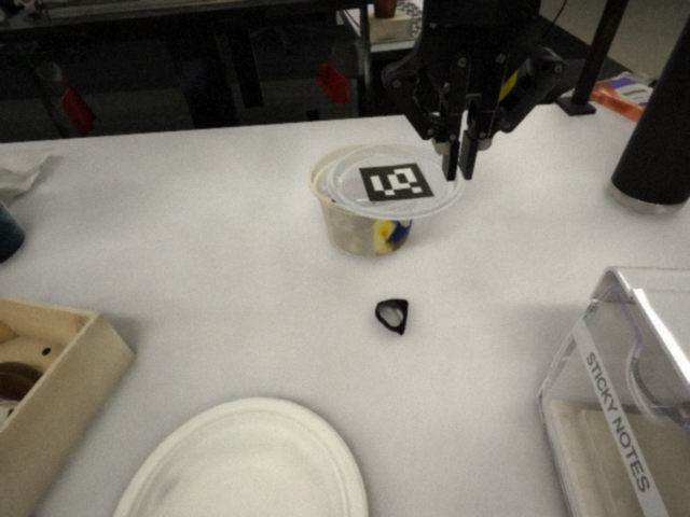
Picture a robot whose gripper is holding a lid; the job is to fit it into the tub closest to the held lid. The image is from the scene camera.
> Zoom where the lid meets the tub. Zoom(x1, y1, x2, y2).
zoom(280, 0, 580, 300)
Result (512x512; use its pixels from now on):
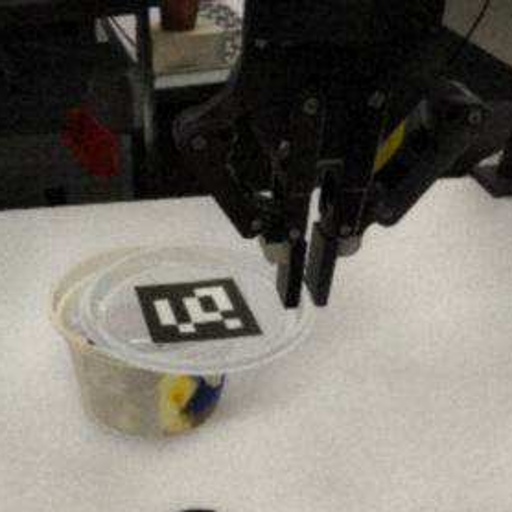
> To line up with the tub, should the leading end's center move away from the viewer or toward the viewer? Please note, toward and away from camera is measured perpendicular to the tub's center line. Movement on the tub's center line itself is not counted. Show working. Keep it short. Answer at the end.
Leading end at [194, 314], tub at [149, 293]
Gap along the axis ≈ 3.5 mm
Pushed straight in, it lands at [194, 319]
Its miss has a component of 26.2 px toward the viewer
Scale that way ≈ 1.03 px/mm
Offset = 26.2 / 1.03 = 25.4 mm
Final answer: Away
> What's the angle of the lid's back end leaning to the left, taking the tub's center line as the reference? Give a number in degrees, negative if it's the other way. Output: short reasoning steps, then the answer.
Leading end at [194, 314]
10 mm back along its center line: [195, 297]
If it were straight, that would be at [195, 297]
The difference has a component of 0.0 px to the left
At about 1.96 px/mm, that's 0.0 / 1.96 = 0.0 mm
Its back end leans asin(0.0 / 10) = 0° that way
Final answer: 0
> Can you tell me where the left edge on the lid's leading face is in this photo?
[95, 315]
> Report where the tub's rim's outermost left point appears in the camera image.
[52, 294]
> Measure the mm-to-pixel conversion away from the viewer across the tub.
1.0
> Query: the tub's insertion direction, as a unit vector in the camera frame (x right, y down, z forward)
[0.06, 0.71, 0.70]
